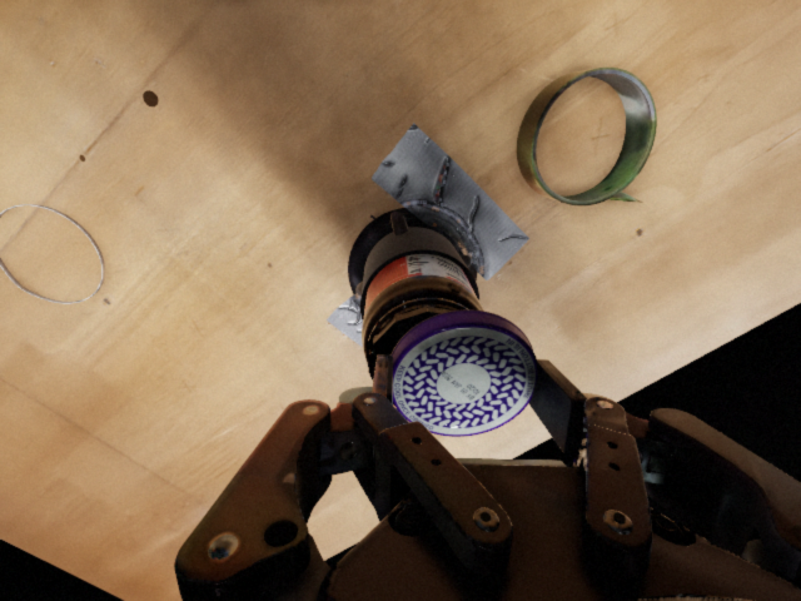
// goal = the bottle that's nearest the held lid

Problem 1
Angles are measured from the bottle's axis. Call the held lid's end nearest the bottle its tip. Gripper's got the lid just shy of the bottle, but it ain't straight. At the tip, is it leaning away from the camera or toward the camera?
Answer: Toward
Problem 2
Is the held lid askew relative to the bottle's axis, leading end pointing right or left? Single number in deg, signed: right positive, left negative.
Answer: 1
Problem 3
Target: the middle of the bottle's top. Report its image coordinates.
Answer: (430, 367)
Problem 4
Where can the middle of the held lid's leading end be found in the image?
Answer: (460, 371)
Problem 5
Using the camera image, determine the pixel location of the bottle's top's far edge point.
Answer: (441, 414)
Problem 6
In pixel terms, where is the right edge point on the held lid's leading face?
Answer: (534, 357)
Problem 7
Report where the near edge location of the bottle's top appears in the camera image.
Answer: (417, 313)
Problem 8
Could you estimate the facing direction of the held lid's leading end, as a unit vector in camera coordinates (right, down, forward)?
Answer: [-0.01, -0.49, 0.87]
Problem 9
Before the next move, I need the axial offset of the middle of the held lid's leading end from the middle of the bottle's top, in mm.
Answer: 9.2
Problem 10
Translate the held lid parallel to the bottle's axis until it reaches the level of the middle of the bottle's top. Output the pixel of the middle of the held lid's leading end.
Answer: (457, 360)
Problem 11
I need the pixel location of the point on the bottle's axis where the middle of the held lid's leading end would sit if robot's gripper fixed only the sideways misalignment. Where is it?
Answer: (432, 378)
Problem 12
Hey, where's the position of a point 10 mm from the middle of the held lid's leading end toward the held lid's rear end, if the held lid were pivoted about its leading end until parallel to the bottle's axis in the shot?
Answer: (464, 385)
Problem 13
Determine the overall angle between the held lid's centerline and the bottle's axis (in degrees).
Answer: 5
